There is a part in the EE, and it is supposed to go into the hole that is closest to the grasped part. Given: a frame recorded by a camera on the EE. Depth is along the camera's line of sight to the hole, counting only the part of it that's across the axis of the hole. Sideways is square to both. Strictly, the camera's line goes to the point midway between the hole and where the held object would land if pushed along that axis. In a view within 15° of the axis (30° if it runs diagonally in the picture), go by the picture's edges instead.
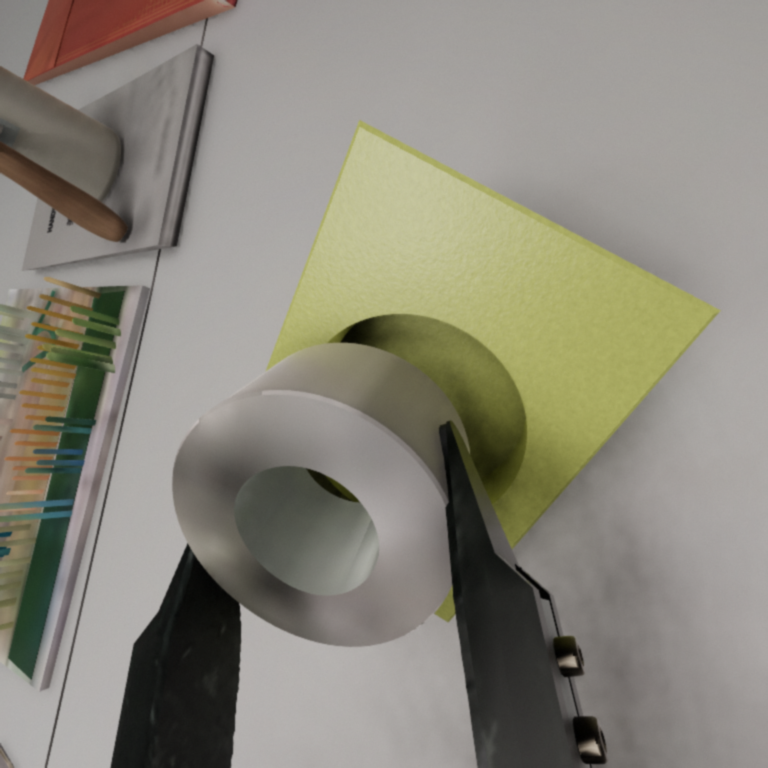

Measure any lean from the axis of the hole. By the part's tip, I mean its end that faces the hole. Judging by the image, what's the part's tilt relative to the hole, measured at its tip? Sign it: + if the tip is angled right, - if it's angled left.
-3°
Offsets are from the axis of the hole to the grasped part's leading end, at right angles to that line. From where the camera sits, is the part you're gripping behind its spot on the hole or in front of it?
Behind
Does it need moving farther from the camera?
No.
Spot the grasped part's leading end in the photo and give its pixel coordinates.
(353, 453)
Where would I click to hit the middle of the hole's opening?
(405, 428)
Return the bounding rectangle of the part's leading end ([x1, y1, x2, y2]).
[248, 341, 470, 546]
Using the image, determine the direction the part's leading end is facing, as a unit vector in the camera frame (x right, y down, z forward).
[0.25, -0.36, 0.90]
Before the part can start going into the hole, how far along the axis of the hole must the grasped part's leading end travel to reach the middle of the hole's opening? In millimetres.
8.2 mm
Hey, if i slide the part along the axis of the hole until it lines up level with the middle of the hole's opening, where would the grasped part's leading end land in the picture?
(363, 439)
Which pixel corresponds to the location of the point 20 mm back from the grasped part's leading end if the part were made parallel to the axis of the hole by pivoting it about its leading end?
(322, 495)
